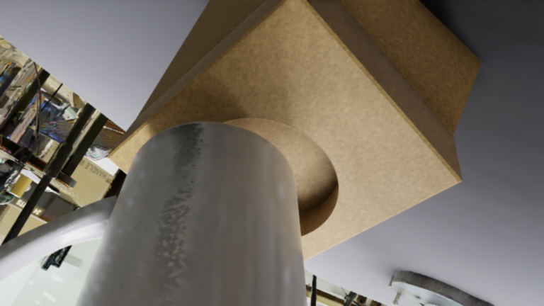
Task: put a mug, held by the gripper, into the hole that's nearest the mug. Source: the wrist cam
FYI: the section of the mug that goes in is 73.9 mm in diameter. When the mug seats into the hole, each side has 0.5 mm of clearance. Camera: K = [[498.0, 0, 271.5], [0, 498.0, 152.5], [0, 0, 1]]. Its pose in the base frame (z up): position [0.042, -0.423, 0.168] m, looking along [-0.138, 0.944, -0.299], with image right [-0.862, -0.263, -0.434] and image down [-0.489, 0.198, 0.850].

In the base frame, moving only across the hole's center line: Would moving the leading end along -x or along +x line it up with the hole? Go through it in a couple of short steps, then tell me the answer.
Move right ≈ 20.6 mm, along [-0.98, -0.14, -0.12]
Move to the far side ≈ 7.8 mm, along [-0.18, 0.79, 0.59]
x: 20.6 × -0.98 + 7.8 × -0.18 = -21.6 mm
So: -x

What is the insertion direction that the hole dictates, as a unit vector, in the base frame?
[0.01, 0.60, -0.80]

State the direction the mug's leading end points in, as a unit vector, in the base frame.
[0.22, 0.55, -0.81]

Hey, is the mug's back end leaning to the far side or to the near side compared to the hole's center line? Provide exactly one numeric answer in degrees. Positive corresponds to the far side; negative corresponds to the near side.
5

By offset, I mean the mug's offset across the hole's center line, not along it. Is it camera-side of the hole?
Yes.

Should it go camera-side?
No.

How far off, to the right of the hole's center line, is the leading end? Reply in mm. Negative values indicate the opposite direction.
-20.6

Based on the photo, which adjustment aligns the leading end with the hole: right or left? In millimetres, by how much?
right, 20.6 mm

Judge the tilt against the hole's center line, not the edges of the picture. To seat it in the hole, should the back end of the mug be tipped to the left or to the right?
left

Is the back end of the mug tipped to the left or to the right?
right
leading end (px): [214, 181]
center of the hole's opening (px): [260, 184]
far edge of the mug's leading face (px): [197, 228]
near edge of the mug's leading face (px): [235, 123]
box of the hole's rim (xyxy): [186, 118, 338, 240]
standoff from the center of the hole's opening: 18.4 mm
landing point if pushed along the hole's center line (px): [224, 157]
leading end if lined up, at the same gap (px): [252, 209]
